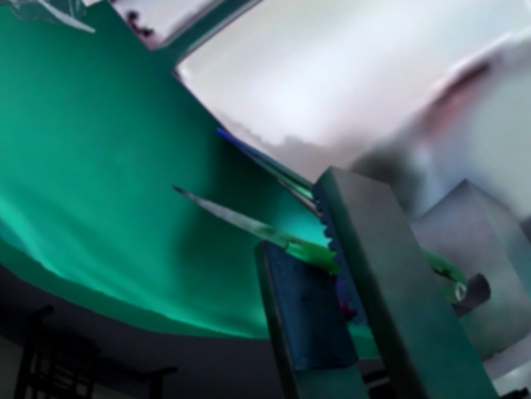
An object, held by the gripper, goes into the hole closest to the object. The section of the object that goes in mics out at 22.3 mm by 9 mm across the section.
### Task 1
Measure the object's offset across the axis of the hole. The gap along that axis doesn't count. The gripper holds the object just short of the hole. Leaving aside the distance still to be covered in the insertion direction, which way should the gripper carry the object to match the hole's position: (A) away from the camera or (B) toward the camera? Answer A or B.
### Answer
B
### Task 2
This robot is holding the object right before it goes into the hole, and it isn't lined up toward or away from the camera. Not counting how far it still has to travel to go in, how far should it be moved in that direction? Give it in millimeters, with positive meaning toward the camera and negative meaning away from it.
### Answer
+1.5 mm
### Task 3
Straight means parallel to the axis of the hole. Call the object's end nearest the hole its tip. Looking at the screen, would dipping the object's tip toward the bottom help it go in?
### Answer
No
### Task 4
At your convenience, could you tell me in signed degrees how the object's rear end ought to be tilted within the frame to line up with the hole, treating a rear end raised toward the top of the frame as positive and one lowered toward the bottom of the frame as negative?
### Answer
-4°
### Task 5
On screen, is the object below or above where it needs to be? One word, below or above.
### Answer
above
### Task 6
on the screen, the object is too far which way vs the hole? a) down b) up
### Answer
b
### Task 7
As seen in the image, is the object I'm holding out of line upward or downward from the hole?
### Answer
upward
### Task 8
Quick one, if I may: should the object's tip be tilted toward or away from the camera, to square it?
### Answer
Away
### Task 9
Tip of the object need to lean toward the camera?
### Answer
No
